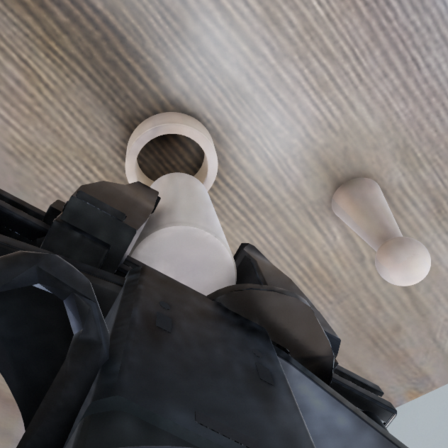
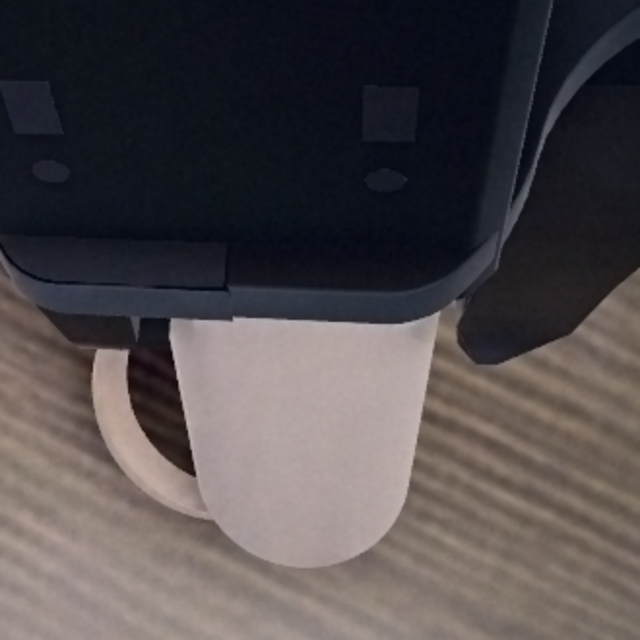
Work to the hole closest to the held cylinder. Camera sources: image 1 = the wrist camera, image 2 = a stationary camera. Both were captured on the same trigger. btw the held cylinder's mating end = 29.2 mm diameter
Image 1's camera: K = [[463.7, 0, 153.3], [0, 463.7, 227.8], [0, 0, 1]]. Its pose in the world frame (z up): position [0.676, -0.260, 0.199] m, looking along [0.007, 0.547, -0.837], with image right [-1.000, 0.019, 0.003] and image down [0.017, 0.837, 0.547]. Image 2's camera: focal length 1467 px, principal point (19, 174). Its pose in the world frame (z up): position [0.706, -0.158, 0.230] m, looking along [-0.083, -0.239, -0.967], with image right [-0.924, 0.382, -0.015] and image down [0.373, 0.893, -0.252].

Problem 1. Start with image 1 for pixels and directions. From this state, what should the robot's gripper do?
Tilt the held cylinder's back end 18° farther from the camera, pivoting on its leading end. Move the held cylinder 1 mm left and 15 mm closer to the camera. Then push it straight in.
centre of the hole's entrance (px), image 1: (171, 168)
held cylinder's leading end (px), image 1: (177, 205)
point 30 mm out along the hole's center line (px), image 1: (174, 203)
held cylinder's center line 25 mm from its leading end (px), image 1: (177, 218)
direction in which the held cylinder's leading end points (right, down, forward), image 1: [0.04, -0.26, 0.97]
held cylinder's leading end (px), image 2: (301, 464)
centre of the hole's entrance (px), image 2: (235, 375)
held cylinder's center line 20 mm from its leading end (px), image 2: (300, 411)
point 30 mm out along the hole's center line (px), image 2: (265, 346)
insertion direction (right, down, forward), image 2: [0.01, 0.25, 0.97]
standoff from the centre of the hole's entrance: 6 mm
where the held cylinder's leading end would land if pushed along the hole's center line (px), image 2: (294, 466)
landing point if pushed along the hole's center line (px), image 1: (176, 198)
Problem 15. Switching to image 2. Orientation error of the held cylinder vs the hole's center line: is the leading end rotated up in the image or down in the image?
down
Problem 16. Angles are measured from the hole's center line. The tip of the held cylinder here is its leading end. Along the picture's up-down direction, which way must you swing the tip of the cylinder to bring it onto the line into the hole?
Upward
